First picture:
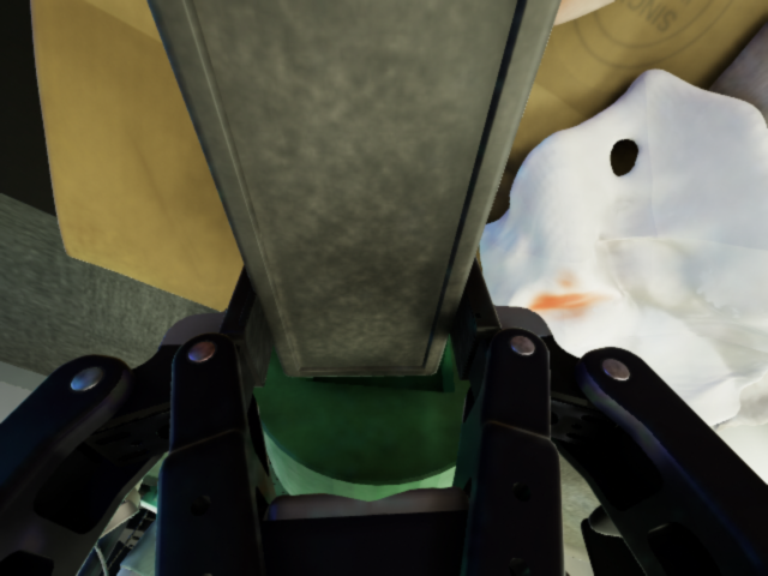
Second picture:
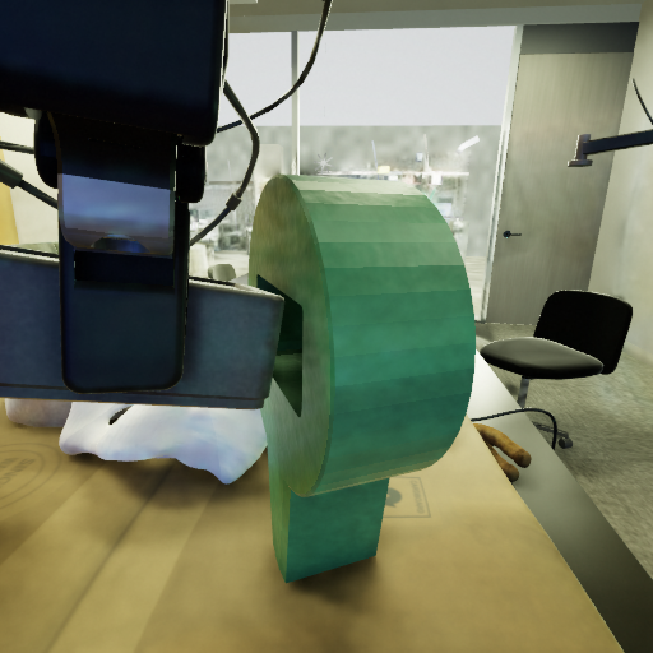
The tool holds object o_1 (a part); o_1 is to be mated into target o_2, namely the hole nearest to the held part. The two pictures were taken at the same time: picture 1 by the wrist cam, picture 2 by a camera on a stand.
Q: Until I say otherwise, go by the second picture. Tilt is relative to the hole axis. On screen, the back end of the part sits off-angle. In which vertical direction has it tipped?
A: Up
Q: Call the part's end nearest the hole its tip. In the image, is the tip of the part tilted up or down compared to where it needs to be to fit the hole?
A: down
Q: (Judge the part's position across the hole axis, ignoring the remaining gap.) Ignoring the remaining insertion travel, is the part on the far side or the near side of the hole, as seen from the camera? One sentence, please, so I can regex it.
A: It is on the near side.
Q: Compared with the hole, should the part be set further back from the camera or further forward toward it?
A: Further back
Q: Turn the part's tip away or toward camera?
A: toward
